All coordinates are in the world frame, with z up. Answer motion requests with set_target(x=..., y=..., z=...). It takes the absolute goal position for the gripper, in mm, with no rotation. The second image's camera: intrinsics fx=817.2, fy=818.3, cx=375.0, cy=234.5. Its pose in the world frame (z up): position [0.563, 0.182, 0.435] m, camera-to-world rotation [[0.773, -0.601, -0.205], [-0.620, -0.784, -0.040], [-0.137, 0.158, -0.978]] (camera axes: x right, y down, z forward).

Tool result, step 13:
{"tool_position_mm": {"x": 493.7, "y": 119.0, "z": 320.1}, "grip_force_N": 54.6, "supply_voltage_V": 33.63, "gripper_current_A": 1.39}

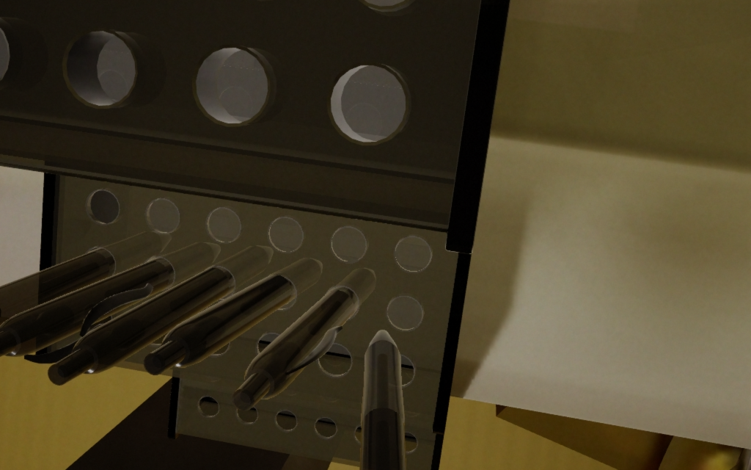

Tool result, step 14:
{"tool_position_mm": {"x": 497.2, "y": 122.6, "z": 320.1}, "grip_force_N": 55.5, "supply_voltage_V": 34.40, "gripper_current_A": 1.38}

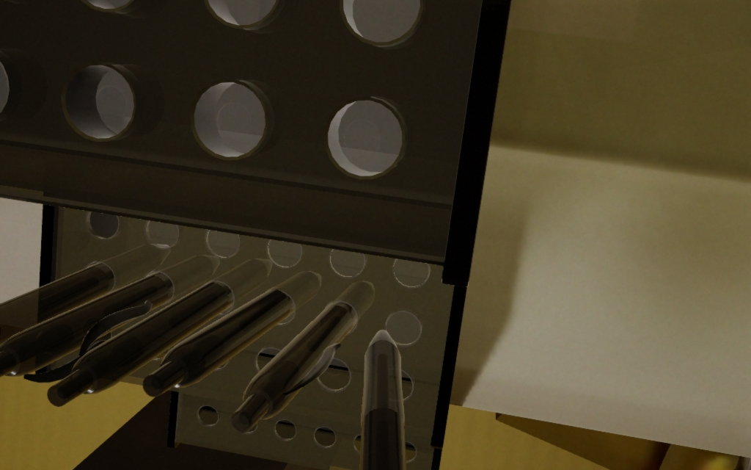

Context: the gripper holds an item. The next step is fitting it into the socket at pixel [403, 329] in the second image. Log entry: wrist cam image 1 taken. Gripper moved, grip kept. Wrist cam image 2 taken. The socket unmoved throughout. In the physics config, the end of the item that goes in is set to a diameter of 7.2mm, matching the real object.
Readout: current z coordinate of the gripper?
320.1 mm
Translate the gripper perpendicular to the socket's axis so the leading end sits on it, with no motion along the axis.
set_target(x=501.7, y=119.1, z=320.1)
